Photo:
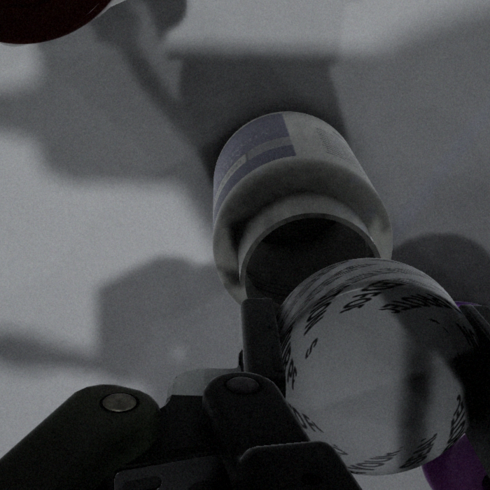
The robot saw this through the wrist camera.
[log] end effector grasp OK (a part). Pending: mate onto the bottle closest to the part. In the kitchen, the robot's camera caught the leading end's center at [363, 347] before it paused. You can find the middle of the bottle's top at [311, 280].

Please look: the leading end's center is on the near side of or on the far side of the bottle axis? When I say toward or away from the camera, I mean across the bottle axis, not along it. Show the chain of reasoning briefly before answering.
Leading end at [363, 347], bottle at [311, 280]
Gap along the axis ≈ 26.3 mm
Pushed straight on, it lands at [344, 292]
Its miss has a component of 21.1 px to the far side
Scale that way ≈ 3.89 px/mm
Offset = 21.1 / 3.89 = 5.4 mm
So: far side
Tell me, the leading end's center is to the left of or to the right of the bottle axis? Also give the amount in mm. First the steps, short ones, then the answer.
Leading end at [363, 347], bottle at [311, 280]
Gap along the axis ≈ 26.3 mm
Pushed straight on, it lands at [344, 292]
Its miss has a component of 28.1 px right
Scale that way ≈ 4.31 px/mm
Offset = 28.1 / 4.31 = 6.5 mm
So: 6.5 mm right
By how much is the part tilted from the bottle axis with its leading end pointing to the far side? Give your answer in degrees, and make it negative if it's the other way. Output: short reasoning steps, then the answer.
If it were straight, the part would be seen about 30° from end-on
It's seen about 26° from end-on
Its back end leans 30 - 26 = 4° to the near side, so its leading end points to the far side
So: 4
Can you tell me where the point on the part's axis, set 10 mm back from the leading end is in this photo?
[372, 368]
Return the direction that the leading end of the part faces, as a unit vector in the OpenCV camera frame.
[0.02, -0.27, 0.96]
